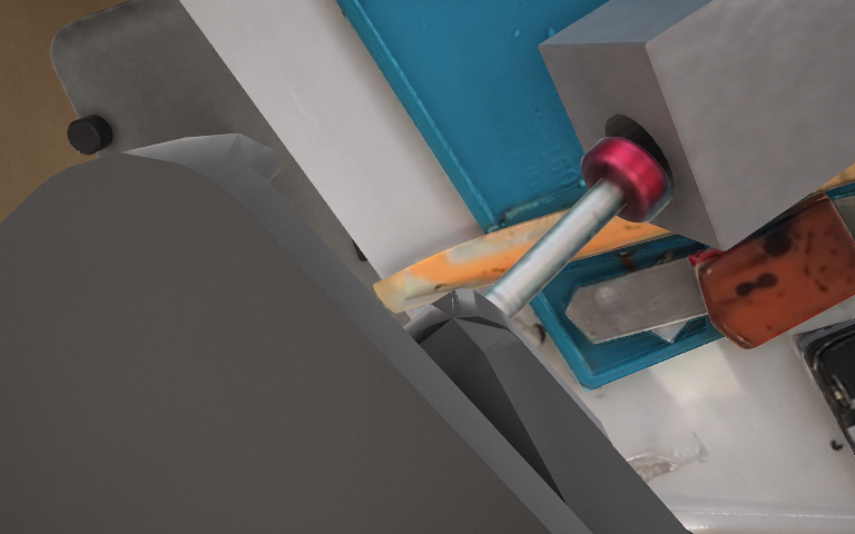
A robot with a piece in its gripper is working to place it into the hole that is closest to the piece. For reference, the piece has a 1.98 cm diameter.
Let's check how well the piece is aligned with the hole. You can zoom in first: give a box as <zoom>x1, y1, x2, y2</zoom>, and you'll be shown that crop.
<zoom>410, 70, 750, 410</zoom>
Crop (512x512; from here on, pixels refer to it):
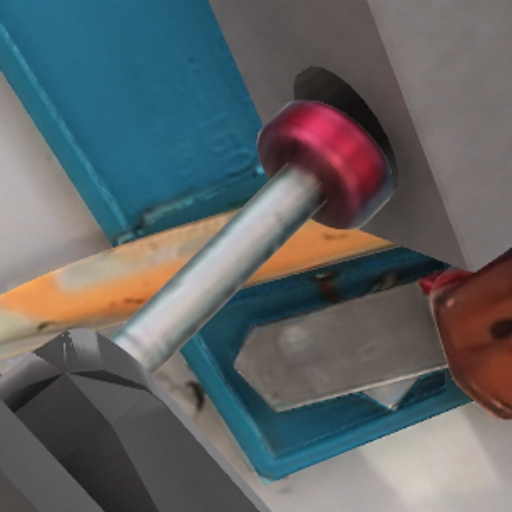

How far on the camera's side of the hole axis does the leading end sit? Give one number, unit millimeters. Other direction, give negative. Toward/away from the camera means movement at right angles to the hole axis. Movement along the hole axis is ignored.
4

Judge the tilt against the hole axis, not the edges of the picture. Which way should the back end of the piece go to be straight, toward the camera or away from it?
Away from the camera, by 5°.

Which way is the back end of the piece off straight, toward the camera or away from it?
Toward the camera, by 5°.

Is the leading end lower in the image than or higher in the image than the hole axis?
Lower

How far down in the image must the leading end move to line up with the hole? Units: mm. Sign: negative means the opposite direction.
-1

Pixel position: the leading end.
[339, 149]

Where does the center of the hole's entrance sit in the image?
[343, 134]

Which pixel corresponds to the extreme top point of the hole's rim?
[299, 69]

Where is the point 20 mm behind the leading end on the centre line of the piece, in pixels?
[245, 243]

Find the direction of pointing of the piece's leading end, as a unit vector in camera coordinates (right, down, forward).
[0.71, -0.68, 0.19]

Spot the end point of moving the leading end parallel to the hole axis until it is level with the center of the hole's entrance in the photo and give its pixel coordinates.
[359, 136]

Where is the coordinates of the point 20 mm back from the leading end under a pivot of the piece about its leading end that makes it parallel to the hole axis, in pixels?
[225, 224]
